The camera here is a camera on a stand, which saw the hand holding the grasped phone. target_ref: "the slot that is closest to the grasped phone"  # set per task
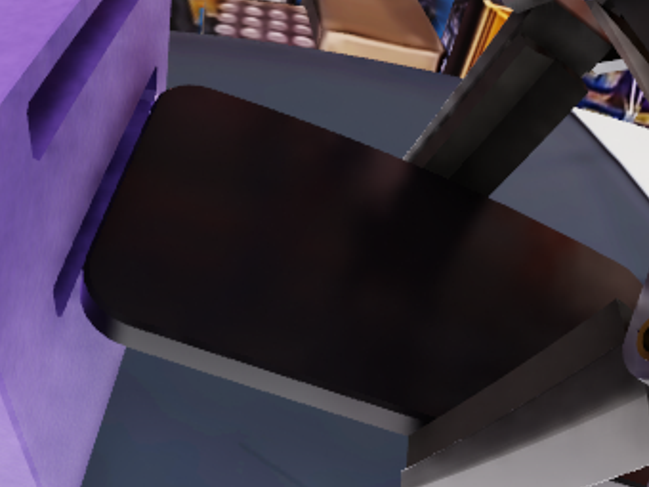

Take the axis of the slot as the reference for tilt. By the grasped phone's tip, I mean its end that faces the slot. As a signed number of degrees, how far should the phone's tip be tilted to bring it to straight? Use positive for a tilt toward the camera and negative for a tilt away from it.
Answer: -6°
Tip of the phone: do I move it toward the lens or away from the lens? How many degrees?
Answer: Away from the lens, 6°
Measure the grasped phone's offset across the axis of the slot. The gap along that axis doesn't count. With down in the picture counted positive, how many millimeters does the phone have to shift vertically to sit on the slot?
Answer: -1.0 mm
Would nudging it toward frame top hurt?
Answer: No
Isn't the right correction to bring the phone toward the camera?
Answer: No
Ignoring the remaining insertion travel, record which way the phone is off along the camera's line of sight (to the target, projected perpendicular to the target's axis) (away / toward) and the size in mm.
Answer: Toward, 3.1 mm
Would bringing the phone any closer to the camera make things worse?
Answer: Yes
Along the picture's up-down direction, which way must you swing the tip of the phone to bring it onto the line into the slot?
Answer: Downward
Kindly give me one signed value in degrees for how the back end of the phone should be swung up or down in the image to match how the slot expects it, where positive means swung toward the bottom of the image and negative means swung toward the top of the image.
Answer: -7°
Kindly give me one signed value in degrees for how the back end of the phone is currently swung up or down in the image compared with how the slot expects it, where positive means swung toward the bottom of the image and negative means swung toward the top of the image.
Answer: +7°
